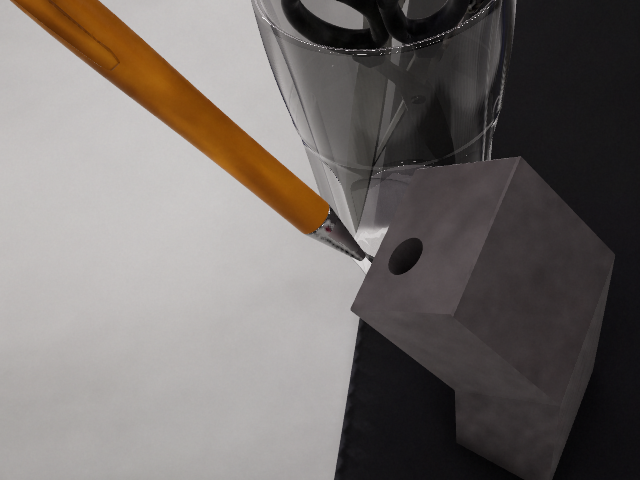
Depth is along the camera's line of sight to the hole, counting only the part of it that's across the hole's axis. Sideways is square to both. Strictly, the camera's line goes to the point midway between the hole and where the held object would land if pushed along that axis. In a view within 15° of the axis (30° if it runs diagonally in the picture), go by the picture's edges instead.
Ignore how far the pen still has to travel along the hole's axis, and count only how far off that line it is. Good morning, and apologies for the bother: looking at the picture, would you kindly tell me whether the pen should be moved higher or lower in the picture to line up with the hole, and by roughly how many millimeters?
Higher, by 7.5 mm
